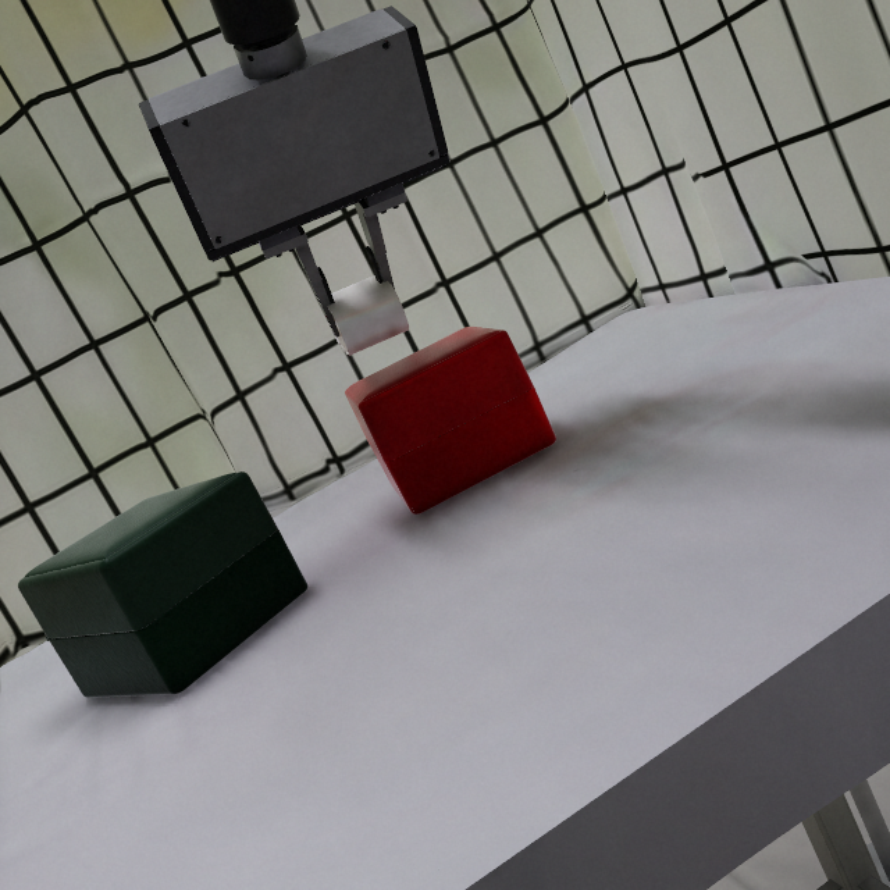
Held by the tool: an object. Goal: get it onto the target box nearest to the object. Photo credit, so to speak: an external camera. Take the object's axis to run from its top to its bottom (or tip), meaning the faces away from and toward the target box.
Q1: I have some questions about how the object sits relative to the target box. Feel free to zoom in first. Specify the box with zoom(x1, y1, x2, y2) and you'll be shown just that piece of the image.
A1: zoom(170, 130, 540, 500)
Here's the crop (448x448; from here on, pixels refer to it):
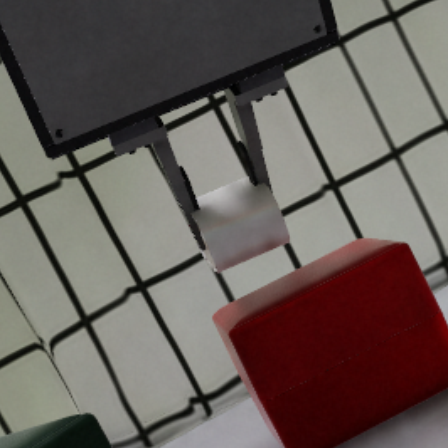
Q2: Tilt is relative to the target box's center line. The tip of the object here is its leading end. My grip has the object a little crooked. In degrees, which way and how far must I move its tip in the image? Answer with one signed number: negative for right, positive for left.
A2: -5°
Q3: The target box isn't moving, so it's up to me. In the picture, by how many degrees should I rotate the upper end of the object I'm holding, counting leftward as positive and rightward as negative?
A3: 5°
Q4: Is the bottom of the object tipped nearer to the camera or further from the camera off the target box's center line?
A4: Further
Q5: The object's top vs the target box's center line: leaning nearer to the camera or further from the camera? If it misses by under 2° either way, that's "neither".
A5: Nearer
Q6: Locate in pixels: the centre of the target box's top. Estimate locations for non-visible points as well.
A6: (300, 275)
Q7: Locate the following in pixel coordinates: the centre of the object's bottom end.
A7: (246, 252)
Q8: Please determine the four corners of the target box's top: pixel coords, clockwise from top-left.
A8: (222, 305), (354, 238), (388, 242), (238, 318)
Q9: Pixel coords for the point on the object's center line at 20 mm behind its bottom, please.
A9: (233, 219)
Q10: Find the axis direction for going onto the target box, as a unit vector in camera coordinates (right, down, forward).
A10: [0.43, 0.88, 0.20]
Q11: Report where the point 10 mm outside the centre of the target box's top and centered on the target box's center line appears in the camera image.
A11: (292, 258)
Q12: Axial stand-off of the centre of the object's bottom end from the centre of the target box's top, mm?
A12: 22.5 mm
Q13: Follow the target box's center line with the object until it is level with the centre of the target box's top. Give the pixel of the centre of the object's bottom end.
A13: (265, 289)
